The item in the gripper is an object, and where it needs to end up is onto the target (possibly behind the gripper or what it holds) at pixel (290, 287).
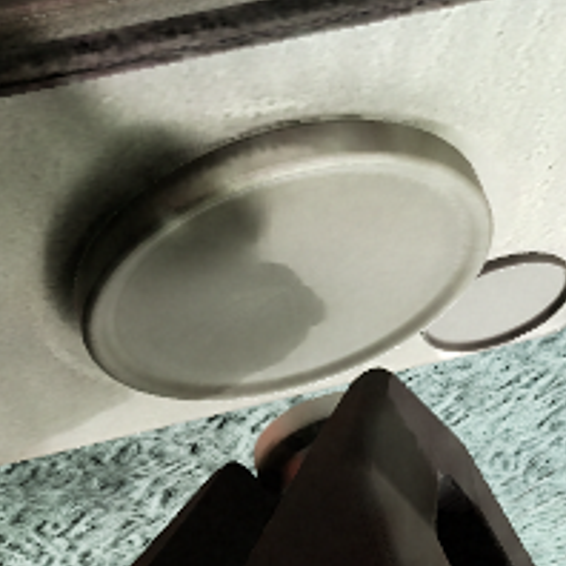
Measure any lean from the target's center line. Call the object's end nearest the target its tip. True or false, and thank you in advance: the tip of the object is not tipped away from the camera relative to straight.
False

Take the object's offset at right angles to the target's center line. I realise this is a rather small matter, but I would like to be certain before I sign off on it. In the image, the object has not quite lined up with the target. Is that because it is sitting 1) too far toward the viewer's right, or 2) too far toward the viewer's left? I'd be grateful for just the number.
2

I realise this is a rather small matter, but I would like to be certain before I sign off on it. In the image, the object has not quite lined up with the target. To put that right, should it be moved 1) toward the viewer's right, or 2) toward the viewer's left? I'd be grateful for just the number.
1

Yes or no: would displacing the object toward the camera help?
Yes
